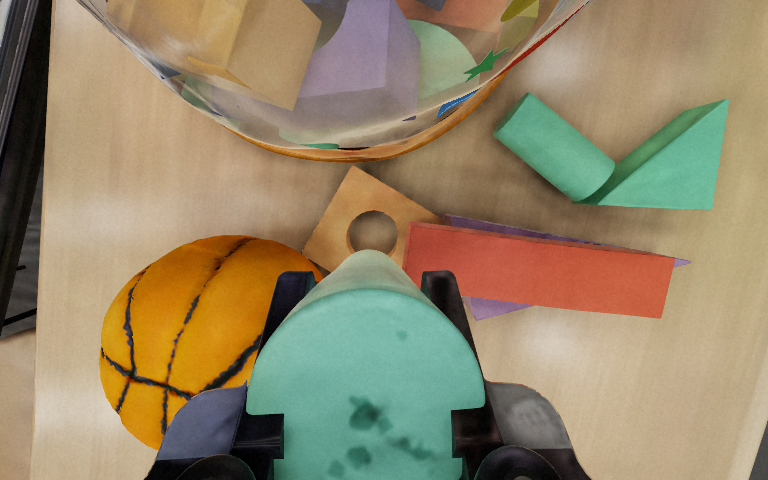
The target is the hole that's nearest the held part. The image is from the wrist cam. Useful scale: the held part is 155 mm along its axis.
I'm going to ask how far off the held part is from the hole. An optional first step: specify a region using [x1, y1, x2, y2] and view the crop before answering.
[260, 160, 560, 460]
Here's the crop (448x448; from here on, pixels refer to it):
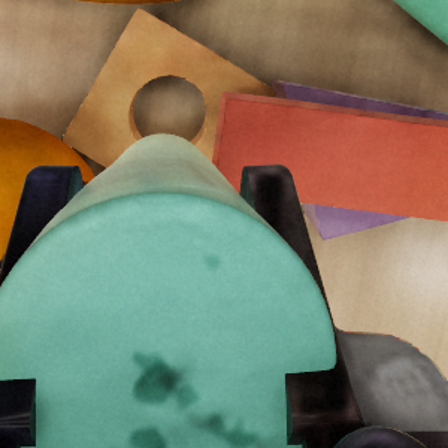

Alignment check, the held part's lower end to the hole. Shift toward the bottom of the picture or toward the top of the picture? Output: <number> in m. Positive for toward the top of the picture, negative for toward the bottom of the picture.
0.0189

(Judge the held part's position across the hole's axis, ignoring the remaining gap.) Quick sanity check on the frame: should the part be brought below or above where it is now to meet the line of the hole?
Above

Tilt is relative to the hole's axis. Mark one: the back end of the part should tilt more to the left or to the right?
left

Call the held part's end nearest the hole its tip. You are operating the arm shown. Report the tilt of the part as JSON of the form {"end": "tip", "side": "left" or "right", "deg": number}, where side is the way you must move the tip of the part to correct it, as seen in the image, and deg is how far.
{"end": "tip", "side": "right", "deg": 2}

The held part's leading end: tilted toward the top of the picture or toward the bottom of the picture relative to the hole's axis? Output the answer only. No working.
down

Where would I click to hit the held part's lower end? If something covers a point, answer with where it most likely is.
[162, 181]

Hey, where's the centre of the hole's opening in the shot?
[168, 116]

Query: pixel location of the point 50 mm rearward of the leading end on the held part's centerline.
[162, 202]

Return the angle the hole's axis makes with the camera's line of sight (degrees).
7 degrees

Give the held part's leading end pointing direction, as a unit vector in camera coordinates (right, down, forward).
[-0.04, -0.01, 1.00]

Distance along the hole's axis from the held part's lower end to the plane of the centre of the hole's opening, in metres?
Hard to tell from nearly end-on: probably 0.0320 to 0.0590 m. A side view would help.

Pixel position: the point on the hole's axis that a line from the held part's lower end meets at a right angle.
[164, 133]

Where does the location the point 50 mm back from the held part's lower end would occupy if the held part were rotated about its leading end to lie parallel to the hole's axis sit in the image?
[155, 222]

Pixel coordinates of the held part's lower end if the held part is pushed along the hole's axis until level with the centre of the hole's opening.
[167, 155]
